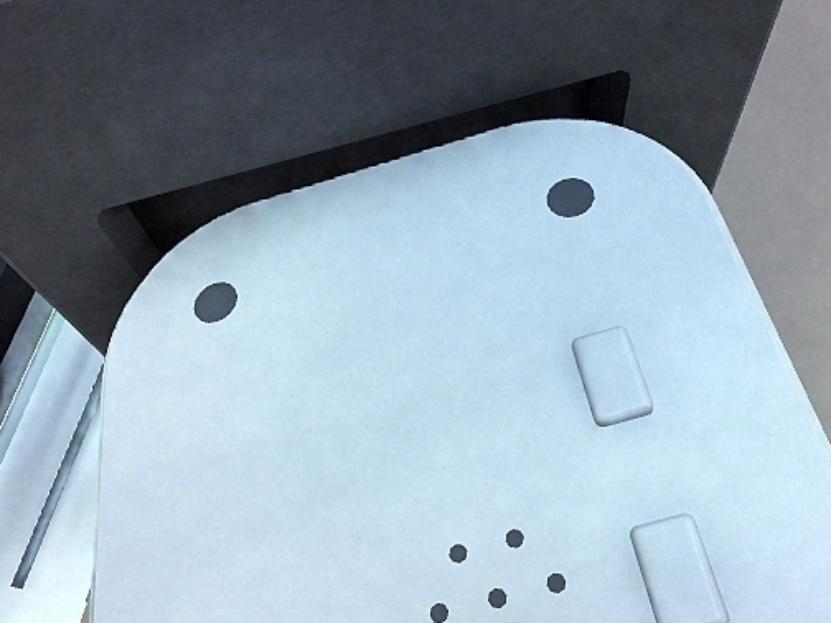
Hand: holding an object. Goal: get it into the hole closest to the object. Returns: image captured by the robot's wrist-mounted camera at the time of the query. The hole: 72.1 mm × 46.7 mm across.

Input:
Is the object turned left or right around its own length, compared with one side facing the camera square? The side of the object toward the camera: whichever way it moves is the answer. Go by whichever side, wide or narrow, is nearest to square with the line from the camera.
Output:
left
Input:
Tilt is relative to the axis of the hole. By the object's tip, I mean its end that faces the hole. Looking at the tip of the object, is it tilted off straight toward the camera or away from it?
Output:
Away
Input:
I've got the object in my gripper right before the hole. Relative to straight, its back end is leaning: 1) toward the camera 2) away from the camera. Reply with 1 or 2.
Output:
1
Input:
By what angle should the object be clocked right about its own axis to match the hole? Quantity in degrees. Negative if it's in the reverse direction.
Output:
+9
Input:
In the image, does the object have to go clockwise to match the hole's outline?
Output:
Yes.
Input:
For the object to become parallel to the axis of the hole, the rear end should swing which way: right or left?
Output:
right
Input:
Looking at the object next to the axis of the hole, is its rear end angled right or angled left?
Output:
left
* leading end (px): (418, 252)
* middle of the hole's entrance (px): (390, 232)
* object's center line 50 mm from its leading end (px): (488, 595)
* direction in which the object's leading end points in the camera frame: [-0.19, -0.80, 0.57]
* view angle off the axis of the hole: 58 degrees
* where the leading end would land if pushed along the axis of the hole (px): (409, 226)
